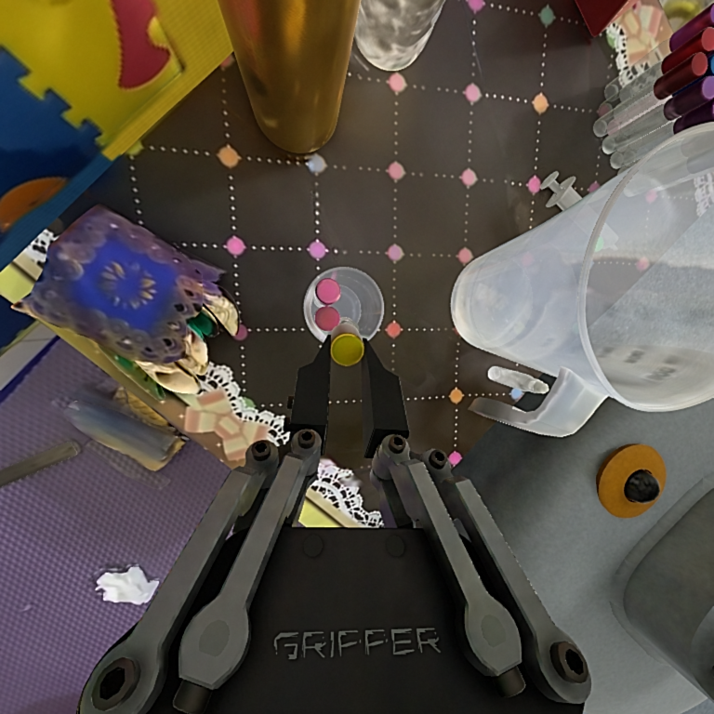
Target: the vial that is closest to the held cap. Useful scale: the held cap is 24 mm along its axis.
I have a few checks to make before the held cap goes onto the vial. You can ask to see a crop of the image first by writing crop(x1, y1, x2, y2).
crop(280, 300, 380, 400)
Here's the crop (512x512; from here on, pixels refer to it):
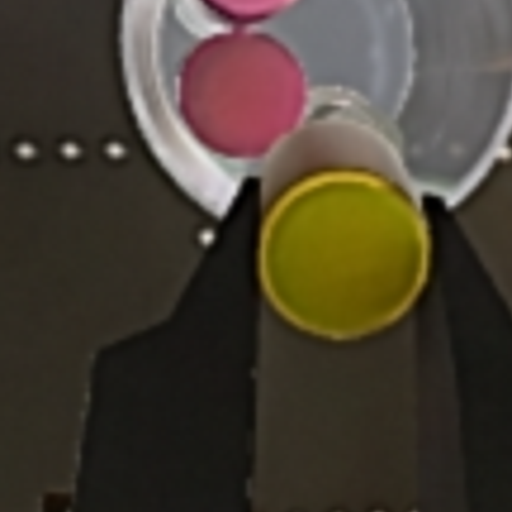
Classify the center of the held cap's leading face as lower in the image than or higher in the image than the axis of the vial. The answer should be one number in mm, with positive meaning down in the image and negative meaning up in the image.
2.9
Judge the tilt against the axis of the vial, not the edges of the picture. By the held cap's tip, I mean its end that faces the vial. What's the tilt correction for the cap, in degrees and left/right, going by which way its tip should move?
4° left
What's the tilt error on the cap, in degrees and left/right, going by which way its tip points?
4° right
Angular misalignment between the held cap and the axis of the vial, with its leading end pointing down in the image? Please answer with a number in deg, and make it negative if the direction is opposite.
-10
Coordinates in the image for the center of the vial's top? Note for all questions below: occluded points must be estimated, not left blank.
(358, 152)
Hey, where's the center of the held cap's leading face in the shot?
(332, 194)
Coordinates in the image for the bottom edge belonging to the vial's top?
(358, 199)
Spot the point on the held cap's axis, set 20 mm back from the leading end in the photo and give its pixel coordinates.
(342, 246)
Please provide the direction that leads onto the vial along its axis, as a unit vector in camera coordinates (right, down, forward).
[-0.16, -0.14, 0.98]
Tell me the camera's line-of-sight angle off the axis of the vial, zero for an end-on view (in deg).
9°
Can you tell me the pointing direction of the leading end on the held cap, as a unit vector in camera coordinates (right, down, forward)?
[-0.09, -0.31, 0.95]
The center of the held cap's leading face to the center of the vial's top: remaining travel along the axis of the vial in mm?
Unclear when looking along the axis: probably 31 to 52 mm. A side view would help.
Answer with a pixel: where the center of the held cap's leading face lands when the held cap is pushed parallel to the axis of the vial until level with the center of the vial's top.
(300, 175)
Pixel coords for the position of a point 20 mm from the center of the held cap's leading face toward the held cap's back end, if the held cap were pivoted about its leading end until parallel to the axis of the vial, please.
(358, 211)
